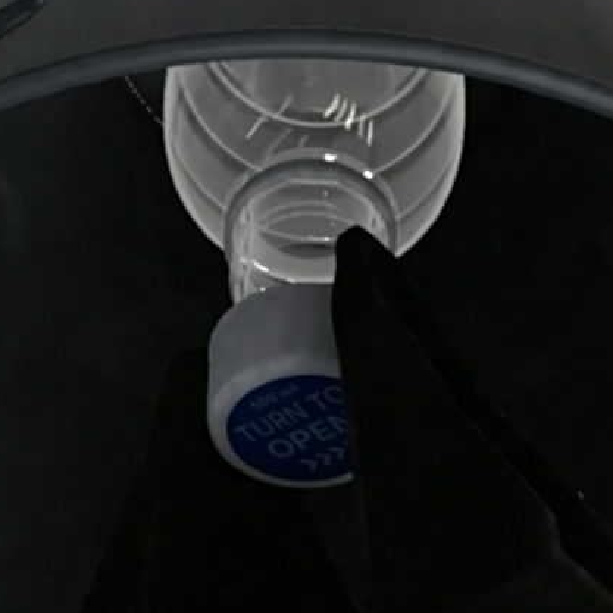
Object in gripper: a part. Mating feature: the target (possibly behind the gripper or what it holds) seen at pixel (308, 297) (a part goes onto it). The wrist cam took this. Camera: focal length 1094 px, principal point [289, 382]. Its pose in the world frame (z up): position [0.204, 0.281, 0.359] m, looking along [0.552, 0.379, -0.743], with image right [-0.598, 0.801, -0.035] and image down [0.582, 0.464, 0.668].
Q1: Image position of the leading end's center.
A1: [305, 354]
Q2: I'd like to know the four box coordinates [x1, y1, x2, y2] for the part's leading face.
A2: [209, 281, 401, 418]
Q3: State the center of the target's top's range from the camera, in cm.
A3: 18.6 cm
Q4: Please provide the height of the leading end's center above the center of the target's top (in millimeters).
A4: 12.4 mm
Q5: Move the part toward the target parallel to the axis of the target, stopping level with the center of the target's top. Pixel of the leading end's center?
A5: [307, 306]
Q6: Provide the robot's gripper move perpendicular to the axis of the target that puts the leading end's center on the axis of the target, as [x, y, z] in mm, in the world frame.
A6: [-1.7, -1.1, 0.0]
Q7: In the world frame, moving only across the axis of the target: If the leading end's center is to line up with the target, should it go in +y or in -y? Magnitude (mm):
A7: -y, 1.1 mm
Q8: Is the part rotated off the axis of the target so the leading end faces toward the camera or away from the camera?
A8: toward
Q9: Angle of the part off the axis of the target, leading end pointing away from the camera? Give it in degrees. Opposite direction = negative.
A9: -4
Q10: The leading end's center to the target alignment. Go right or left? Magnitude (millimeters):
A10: right, 0.1 mm
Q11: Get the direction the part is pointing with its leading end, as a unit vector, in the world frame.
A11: [-0.03, -0.08, -1.00]
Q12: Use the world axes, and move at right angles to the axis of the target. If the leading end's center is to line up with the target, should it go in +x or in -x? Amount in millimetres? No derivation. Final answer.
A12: -x, 1.7 mm
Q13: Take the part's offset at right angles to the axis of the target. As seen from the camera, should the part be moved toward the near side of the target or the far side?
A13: near
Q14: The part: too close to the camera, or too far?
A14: Too far
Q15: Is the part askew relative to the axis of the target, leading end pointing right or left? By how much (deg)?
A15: left, 2°
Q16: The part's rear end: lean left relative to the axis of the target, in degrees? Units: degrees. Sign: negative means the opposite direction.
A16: -2
